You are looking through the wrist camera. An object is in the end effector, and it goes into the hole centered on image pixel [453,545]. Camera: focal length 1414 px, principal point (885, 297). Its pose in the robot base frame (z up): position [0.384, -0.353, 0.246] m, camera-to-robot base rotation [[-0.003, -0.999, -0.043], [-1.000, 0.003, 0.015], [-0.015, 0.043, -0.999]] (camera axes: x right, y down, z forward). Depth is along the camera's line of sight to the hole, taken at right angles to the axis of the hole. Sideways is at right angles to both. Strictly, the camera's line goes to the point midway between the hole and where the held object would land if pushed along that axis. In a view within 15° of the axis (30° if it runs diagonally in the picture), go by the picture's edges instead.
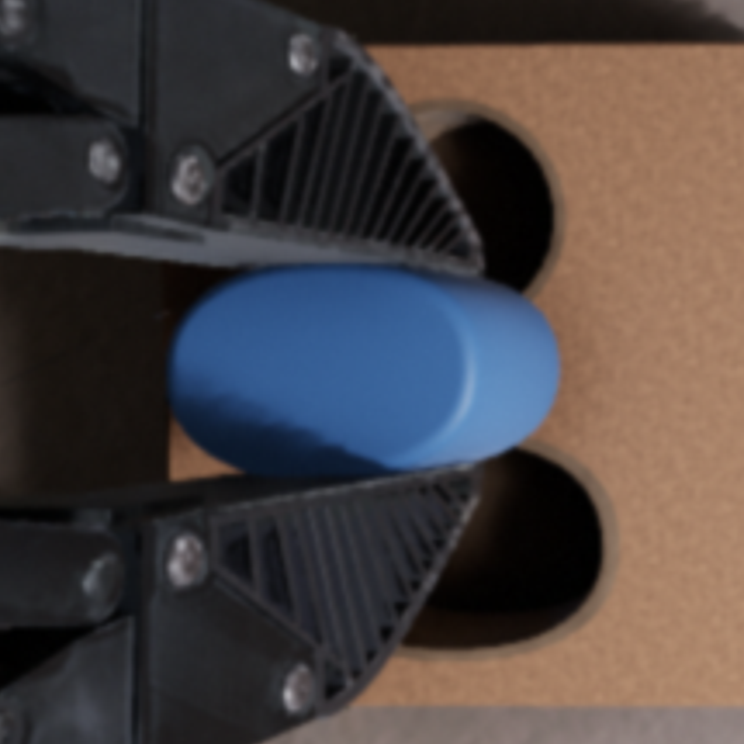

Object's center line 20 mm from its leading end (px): (362, 369)
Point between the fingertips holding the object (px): (400, 369)
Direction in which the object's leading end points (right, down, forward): [0.04, 0.05, 1.00]
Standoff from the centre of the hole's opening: 4.8 mm
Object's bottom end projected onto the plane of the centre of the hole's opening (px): (429, 366)
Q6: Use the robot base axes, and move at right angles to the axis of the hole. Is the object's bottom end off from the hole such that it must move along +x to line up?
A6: No
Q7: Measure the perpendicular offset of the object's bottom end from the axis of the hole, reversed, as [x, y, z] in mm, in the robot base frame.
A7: [-26.9, -3.1, 0.0]
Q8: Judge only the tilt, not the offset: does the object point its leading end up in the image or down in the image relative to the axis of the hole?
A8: Down
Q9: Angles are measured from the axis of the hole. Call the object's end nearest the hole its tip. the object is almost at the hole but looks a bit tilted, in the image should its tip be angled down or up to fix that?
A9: its tip should be angled up.
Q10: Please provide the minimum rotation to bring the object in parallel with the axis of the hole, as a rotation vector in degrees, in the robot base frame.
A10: [1, -5, 0]
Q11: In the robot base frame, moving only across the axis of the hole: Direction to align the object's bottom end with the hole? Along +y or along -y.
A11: -y
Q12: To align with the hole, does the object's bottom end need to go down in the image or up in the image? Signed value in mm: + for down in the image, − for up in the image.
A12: 25.7
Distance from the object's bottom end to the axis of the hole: 27.1 mm
